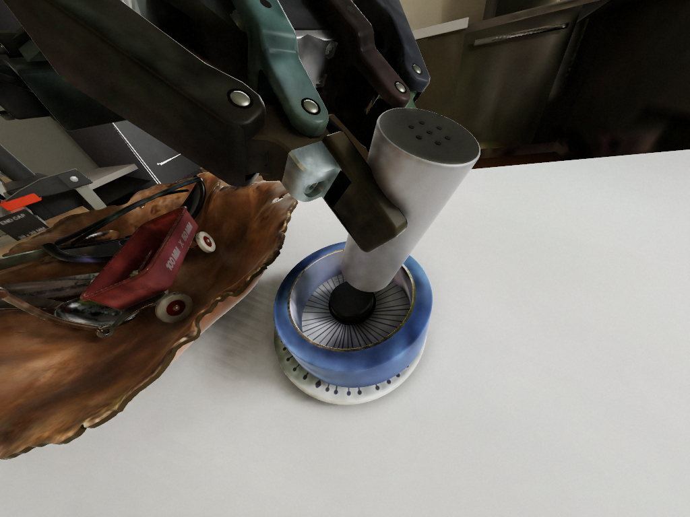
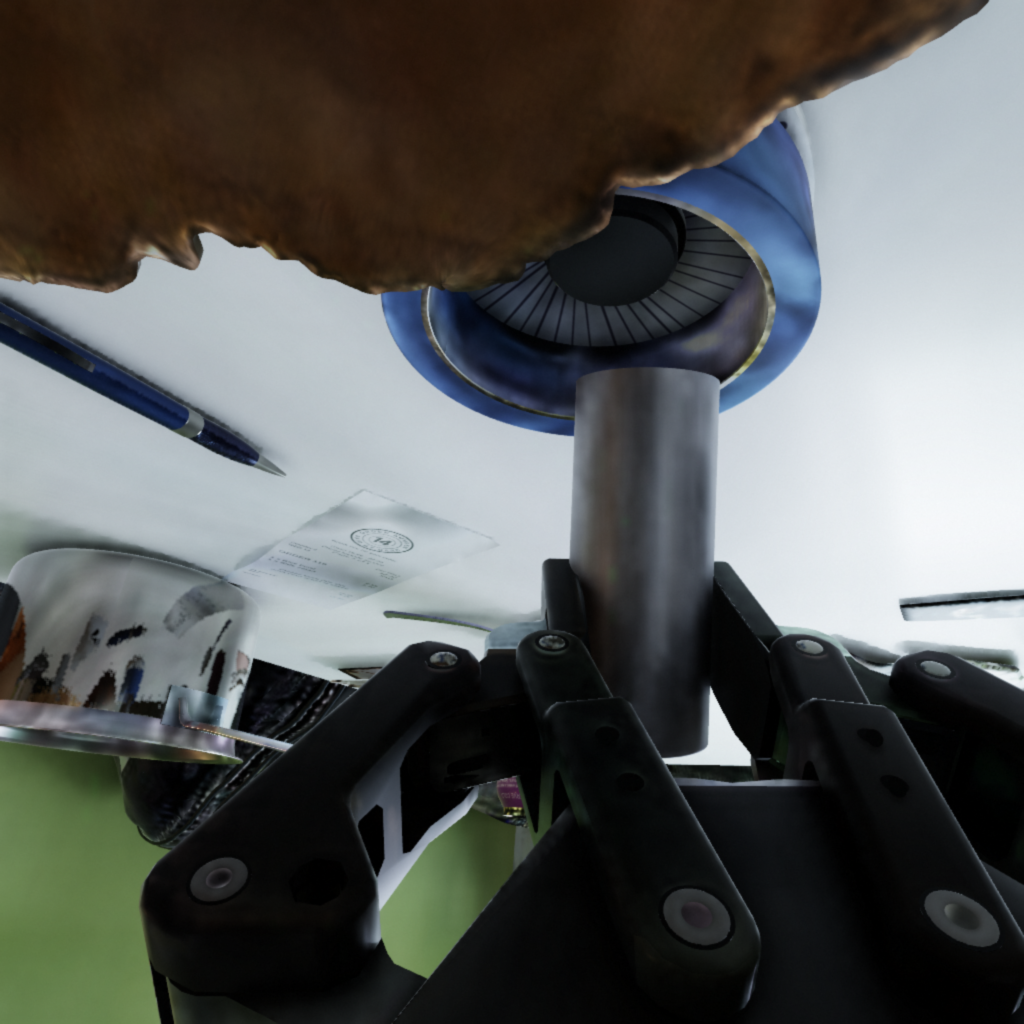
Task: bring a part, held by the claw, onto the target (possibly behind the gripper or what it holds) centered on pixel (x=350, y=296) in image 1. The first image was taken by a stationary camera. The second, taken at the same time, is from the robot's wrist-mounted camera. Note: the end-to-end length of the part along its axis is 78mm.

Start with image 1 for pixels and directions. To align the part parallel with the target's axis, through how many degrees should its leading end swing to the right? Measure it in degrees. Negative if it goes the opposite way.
+16
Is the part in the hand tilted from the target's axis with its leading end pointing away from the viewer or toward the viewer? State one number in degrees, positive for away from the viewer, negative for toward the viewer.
+16
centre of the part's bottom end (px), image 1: (367, 267)
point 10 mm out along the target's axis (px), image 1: (348, 286)
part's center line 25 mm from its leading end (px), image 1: (378, 242)
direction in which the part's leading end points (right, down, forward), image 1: [-0.15, 0.54, 0.83]
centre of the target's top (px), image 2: (611, 264)
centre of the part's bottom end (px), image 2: (646, 383)
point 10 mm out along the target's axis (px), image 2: (609, 299)
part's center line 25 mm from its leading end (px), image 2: (642, 495)
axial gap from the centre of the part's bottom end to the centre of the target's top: 25.0 mm
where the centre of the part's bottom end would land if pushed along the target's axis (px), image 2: (647, 296)
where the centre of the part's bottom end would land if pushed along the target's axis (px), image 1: (370, 293)
